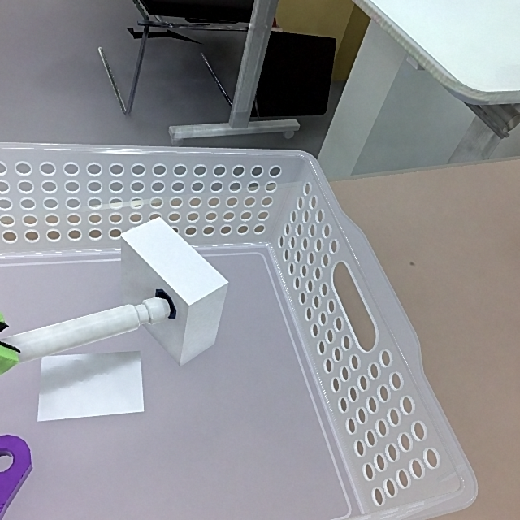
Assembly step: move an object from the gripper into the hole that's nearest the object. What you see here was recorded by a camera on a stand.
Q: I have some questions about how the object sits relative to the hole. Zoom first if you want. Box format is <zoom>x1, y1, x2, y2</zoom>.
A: <zoom>100, 250, 220, 370</zoom>
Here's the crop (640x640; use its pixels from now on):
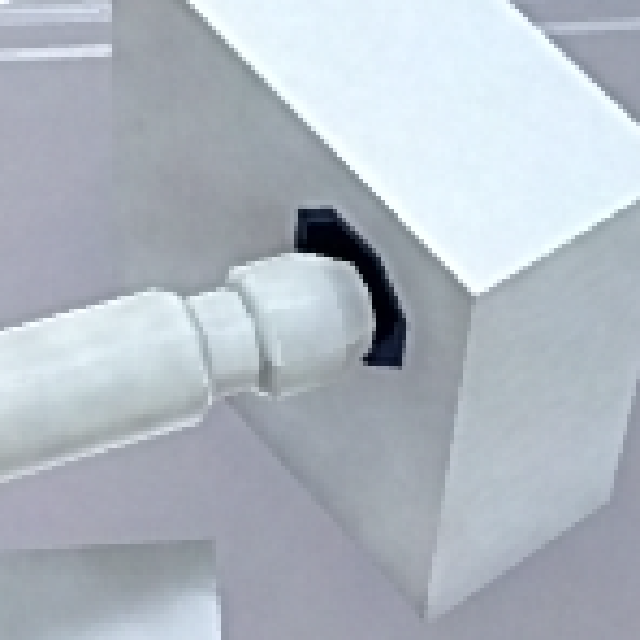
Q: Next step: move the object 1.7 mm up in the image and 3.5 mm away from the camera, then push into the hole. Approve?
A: No. Tilt the object's tail end 13.5° down in the image and 3.5° toward the camera, pivoting on its leading end. Then make that move, and guide it straight in.
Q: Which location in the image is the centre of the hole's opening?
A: (349, 287)
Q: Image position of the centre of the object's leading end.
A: (356, 304)
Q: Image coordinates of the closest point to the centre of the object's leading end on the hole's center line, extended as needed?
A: (334, 296)
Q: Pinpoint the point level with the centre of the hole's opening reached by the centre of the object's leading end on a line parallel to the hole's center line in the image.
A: (372, 295)
